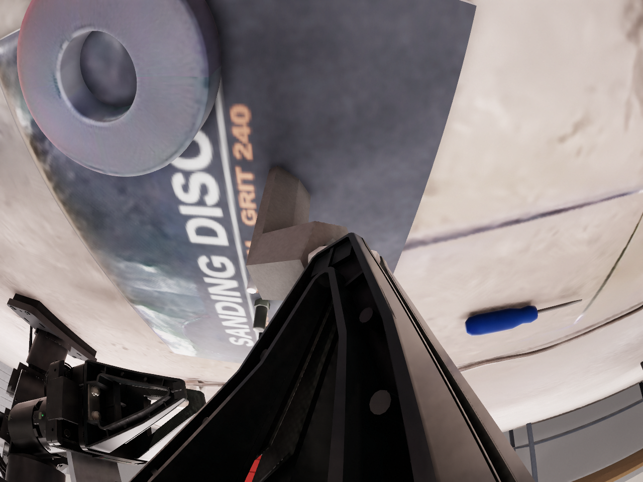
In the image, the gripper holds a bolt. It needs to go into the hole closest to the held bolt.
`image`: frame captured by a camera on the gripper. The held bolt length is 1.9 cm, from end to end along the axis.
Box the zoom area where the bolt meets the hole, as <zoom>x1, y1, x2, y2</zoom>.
<zoom>250, 200, 370, 320</zoom>
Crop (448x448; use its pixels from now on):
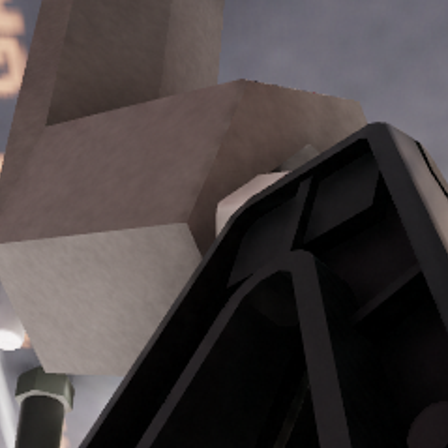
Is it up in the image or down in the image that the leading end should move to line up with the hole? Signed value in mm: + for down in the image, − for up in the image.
0
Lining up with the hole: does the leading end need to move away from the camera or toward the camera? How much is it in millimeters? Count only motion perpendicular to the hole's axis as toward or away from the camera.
7 mm away
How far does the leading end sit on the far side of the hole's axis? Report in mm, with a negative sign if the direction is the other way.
-7
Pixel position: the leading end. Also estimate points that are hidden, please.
[253, 241]
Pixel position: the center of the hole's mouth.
[310, 231]
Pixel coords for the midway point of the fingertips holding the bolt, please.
[374, 230]
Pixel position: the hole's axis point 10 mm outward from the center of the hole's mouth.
[411, 220]
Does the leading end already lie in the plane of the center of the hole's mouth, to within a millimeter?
Yes
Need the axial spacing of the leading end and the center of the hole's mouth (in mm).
0
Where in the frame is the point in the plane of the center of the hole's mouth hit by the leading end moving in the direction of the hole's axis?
[251, 241]
